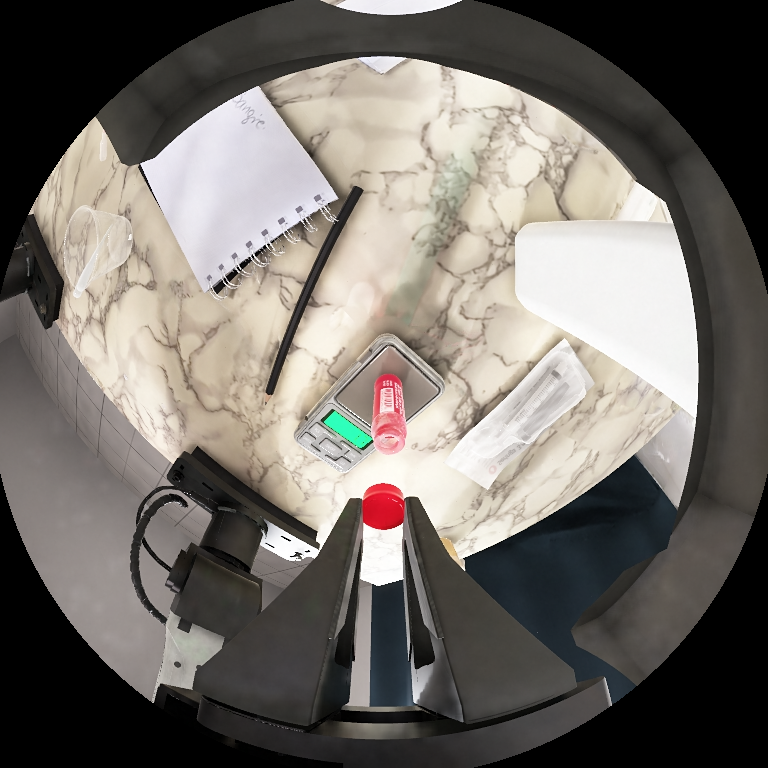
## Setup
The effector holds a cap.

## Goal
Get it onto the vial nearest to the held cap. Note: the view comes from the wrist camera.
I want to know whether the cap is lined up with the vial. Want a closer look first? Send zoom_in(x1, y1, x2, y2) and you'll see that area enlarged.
zoom_in(300, 380, 450, 530)
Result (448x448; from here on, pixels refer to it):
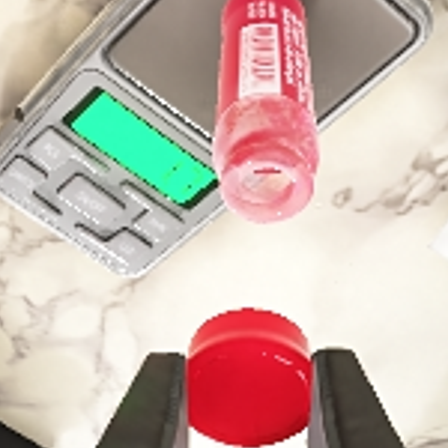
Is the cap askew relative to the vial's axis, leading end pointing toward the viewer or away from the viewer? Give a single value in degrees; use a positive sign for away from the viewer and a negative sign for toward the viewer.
14
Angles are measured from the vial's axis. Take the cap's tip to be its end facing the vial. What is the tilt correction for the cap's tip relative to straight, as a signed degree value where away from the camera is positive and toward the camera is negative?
-14°
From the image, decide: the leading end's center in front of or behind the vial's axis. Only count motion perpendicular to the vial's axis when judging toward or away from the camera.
In front
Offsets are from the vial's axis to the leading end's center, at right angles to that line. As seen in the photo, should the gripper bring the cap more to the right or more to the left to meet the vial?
It should bring it more to the right.
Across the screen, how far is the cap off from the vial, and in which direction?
2.7 mm to the left
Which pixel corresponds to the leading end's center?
(249, 354)
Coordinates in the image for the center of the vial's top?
(267, 191)
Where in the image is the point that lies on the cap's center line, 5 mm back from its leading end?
(249, 378)
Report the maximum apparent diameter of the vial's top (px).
94
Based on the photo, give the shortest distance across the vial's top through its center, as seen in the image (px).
71
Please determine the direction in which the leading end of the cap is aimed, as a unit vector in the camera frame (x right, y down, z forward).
[0.00, -0.24, 0.97]
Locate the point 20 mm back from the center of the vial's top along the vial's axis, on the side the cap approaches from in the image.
(268, 279)
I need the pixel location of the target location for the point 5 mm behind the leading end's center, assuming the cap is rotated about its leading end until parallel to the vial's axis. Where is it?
(248, 385)
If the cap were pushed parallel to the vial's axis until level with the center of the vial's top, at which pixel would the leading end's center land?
(250, 184)
